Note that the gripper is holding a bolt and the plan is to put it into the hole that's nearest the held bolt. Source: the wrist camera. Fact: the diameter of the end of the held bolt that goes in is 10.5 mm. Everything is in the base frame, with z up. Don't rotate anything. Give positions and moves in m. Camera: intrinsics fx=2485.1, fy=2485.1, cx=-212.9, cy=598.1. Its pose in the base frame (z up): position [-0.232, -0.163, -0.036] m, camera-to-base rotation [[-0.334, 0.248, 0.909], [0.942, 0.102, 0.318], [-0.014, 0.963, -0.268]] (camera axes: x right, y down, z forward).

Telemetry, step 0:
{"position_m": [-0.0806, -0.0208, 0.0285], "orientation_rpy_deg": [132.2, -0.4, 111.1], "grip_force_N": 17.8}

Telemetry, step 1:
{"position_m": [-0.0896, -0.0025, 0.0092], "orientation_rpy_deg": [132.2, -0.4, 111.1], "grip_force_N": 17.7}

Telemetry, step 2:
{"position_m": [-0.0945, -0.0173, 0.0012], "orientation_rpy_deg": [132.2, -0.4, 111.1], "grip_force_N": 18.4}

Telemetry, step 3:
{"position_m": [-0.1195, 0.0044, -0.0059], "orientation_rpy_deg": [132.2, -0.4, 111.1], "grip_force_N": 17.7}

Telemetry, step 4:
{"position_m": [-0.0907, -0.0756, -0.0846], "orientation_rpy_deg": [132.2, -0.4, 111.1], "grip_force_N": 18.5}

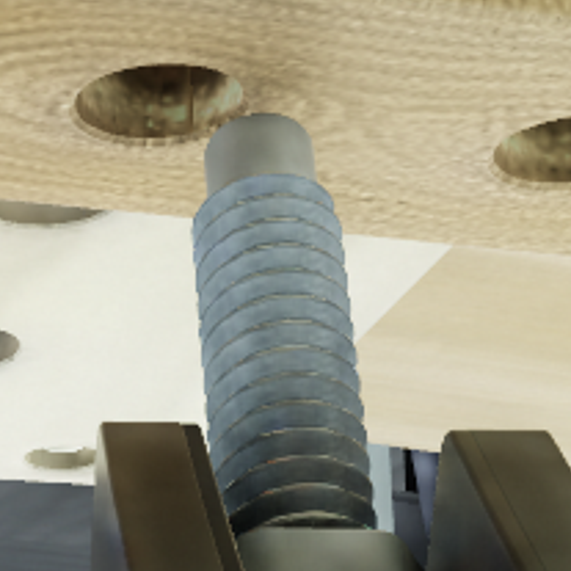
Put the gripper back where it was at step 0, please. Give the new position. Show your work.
Now at [-0.0907, -0.0756, -0.0846]
Move by [0.0101, 0.0548, 0.1131]
x: -0.0907 + 0.0101 = -0.0806
y: -0.0756 + 0.0548 = -0.0208
z: -0.0846 + 0.1131 = 0.0285
=> [-0.0806, -0.0208, 0.0285]

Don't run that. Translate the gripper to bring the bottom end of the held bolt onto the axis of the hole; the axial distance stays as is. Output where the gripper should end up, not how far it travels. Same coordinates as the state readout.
[-0.0864, -0.0818, -0.0846]

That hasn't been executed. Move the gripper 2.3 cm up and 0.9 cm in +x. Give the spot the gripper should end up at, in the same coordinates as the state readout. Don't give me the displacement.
[-0.0817, -0.0756, -0.0616]
